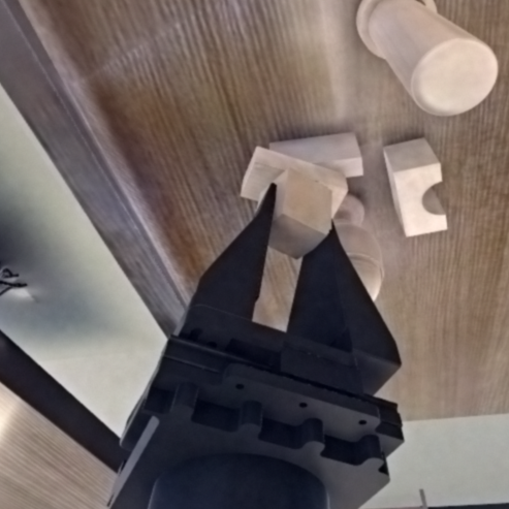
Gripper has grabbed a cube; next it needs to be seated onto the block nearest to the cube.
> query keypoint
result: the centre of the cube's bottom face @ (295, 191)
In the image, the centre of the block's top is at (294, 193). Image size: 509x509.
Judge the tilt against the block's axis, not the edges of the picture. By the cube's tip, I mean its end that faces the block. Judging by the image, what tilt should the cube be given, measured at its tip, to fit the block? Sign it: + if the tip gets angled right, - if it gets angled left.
-7°
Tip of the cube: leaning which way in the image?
Right
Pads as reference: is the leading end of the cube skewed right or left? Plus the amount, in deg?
1 deg right
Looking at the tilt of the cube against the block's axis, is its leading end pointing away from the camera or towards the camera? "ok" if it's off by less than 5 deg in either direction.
towards
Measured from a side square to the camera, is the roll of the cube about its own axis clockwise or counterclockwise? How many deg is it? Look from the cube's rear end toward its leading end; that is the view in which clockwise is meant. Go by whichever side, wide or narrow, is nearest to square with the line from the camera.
28 deg clockwise
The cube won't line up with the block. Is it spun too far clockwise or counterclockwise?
It's spun 12° too far clockwise.
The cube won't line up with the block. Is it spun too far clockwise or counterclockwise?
It's spun 12° too far clockwise.
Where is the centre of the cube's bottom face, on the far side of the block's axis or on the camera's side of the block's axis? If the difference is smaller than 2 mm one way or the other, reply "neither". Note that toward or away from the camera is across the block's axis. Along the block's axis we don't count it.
camera's side
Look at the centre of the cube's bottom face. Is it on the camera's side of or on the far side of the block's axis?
camera's side
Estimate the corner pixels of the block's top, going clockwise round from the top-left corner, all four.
(254, 160), (350, 190), (330, 222), (239, 196)
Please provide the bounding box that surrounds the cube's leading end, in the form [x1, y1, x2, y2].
[260, 164, 332, 215]
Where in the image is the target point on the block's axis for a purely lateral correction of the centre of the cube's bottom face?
(294, 203)
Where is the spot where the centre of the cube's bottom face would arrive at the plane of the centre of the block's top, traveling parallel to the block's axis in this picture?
(295, 181)
